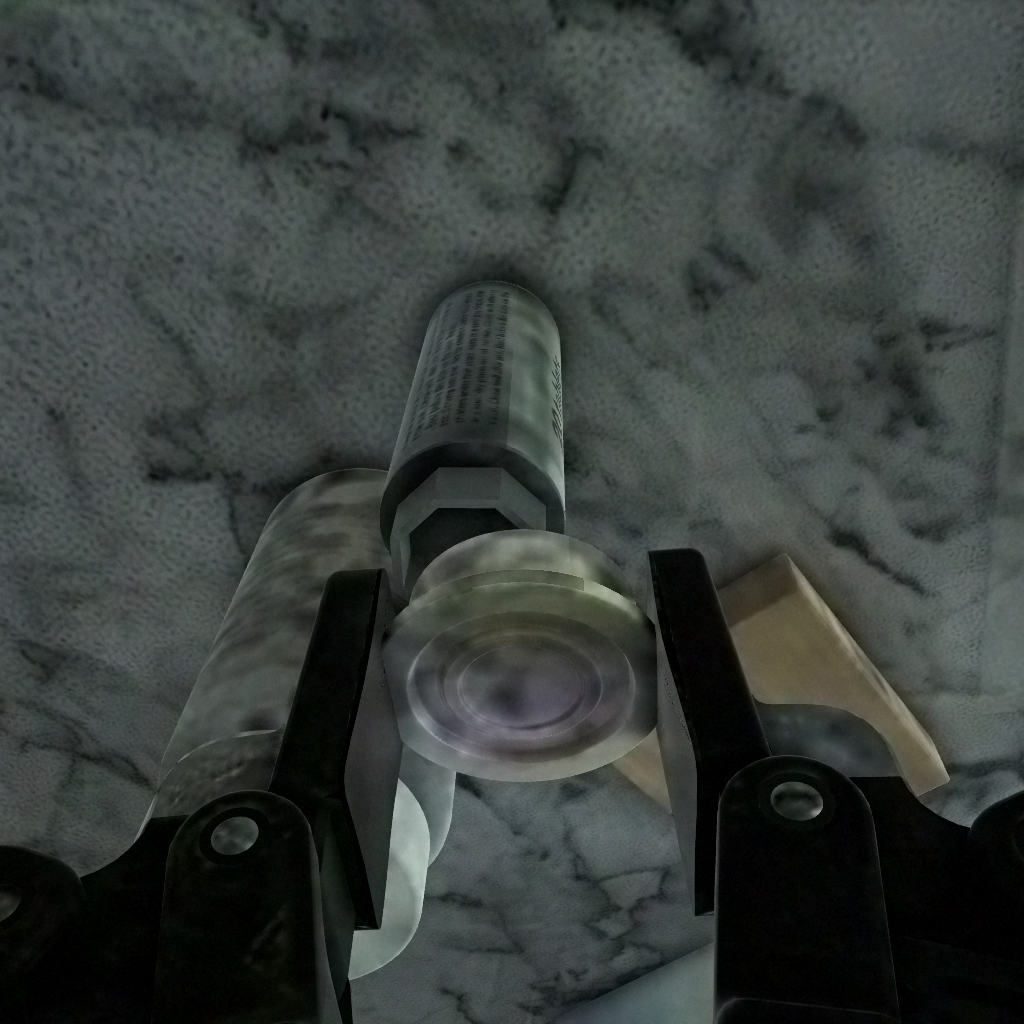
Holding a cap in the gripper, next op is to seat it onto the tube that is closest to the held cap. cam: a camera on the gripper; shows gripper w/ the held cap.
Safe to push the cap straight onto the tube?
Not yet. Swing the cap's tail end 8.8° closer to the camera, pivoting on its leading end. Shift the cap 7.7 mm left and 5.3 mm farther from the camera. Then push it straight on.
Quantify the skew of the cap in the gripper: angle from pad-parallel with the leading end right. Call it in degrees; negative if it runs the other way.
+1.8
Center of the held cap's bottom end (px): (522, 613)
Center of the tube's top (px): (468, 565)
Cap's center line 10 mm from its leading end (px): (521, 673)
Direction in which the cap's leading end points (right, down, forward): [0.01, -0.64, 0.77]
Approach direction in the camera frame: [0.03, -0.51, 0.86]
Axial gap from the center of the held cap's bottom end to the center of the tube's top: 17.6 mm
